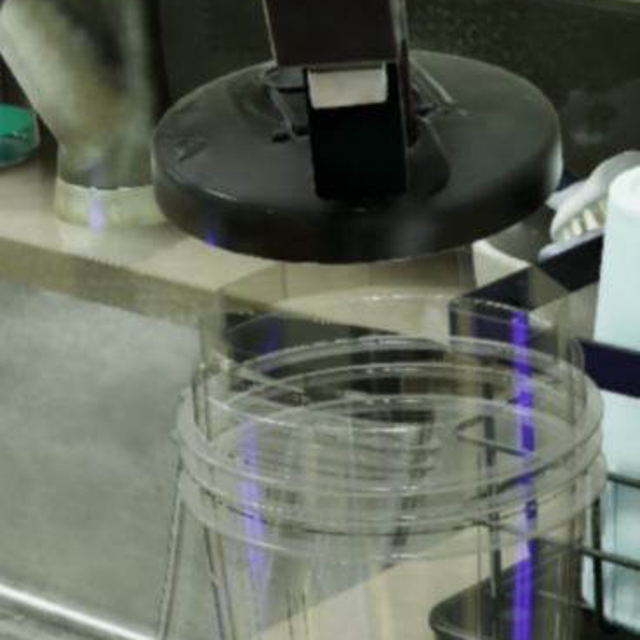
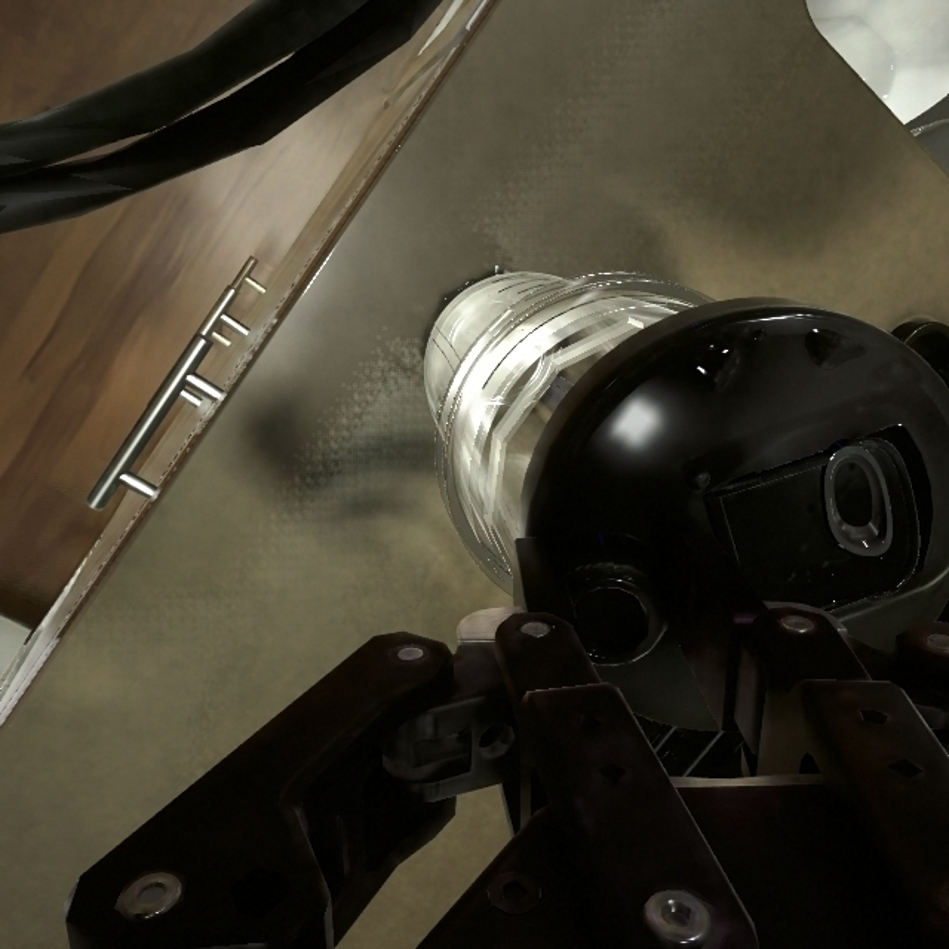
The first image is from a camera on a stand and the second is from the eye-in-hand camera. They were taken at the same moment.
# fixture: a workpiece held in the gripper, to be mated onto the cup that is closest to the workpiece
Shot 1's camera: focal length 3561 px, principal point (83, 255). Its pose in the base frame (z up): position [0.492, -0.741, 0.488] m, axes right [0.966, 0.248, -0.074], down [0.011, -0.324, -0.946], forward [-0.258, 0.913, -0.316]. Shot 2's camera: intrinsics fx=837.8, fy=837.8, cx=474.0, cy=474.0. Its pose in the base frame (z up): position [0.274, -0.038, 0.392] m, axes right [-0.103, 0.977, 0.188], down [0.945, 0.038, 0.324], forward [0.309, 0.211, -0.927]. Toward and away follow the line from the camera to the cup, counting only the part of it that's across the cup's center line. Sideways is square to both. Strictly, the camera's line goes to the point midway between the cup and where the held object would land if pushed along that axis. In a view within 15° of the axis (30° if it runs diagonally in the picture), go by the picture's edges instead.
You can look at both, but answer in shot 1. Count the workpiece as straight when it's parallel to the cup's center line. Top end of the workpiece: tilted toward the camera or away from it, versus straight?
Toward
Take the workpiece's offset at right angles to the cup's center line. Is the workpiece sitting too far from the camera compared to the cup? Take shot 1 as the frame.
Yes
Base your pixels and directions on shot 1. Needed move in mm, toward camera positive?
5.3 mm
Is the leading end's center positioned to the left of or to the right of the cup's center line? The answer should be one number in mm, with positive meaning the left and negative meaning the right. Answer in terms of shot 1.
5.0
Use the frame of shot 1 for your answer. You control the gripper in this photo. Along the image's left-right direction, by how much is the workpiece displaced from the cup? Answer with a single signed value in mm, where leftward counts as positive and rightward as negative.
+5.0 mm
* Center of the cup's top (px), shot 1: (384, 305)
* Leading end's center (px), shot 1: (356, 175)
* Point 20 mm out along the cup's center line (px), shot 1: (380, 226)
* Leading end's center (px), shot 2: (734, 517)
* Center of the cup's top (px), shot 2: (657, 493)
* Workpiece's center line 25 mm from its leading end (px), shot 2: (780, 566)
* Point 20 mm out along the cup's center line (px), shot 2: (690, 522)
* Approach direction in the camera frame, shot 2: [-0.19, -0.32, 0.93]
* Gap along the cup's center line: 31.3 mm
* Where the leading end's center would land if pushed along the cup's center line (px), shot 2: (676, 472)
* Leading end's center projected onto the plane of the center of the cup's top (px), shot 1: (362, 299)
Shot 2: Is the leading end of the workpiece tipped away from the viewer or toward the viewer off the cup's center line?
Away
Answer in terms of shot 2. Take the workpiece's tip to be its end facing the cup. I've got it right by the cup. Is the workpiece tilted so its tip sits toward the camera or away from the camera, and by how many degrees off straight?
Tip away from the camera, 5°
